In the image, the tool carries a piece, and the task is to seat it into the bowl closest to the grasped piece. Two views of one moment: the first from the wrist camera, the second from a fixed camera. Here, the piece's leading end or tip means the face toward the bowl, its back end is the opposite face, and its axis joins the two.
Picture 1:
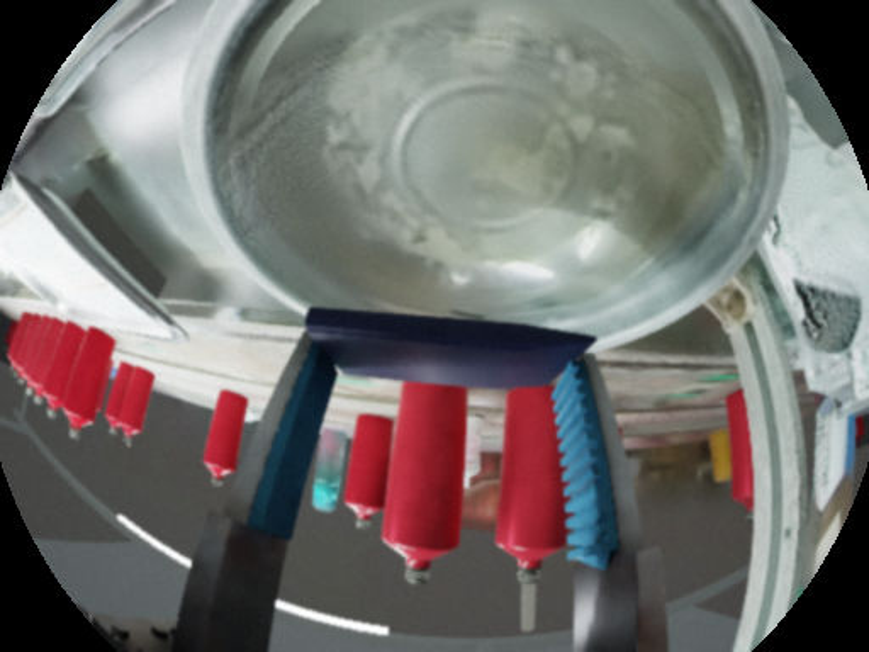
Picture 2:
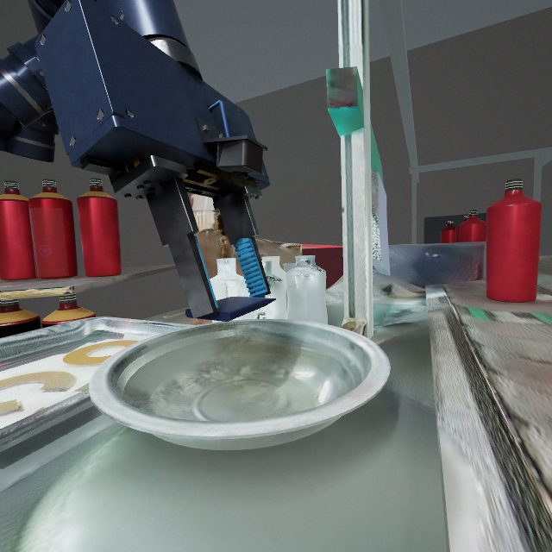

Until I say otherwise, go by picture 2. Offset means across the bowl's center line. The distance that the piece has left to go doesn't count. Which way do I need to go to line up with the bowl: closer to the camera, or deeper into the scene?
Deeper into the scene.

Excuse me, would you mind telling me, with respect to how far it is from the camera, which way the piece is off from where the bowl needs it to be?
Too near the camera

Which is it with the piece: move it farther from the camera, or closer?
Move it farther from the camera, 10 mm.

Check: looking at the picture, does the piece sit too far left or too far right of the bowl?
Too far left

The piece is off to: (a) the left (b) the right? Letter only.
a
